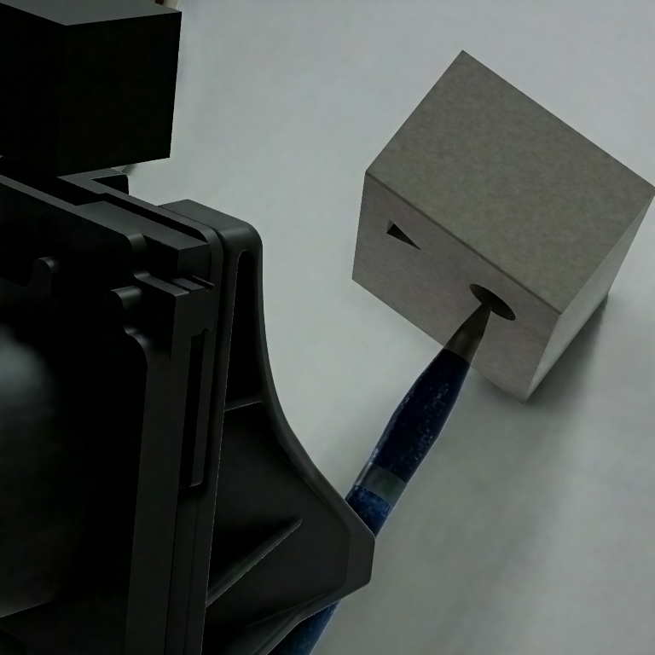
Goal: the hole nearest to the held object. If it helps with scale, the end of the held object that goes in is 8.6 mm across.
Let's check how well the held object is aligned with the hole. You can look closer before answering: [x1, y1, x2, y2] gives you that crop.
[360, 290, 540, 470]
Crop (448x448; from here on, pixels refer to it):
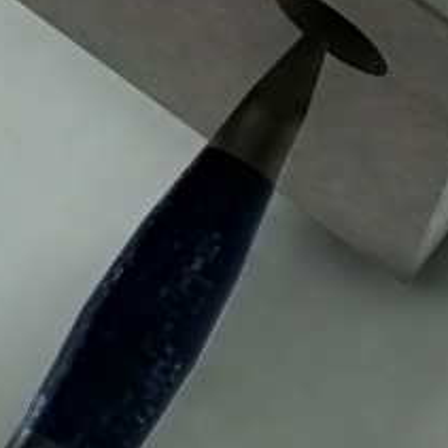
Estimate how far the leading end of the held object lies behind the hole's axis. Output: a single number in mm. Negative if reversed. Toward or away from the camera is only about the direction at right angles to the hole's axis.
4.0
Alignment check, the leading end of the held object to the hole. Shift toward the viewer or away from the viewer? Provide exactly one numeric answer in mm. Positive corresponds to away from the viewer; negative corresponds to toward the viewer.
-4.0
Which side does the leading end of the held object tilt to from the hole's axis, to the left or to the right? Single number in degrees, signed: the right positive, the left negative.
-7
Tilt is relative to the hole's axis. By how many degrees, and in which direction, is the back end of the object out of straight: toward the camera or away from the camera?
2°, away from the camera
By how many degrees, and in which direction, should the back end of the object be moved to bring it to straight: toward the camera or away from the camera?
2°, toward the camera
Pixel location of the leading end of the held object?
[317, 38]
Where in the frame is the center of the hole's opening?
[330, 30]
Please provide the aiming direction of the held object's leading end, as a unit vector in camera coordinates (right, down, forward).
[0.51, -0.84, 0.19]
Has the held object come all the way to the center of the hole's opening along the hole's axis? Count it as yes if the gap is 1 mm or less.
Yes
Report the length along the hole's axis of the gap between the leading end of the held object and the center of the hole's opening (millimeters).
0.2 mm
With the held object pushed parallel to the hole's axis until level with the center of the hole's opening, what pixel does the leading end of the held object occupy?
[318, 36]
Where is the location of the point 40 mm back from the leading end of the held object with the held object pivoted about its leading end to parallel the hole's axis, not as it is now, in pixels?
[54, 377]
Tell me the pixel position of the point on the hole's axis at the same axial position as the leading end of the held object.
[328, 31]
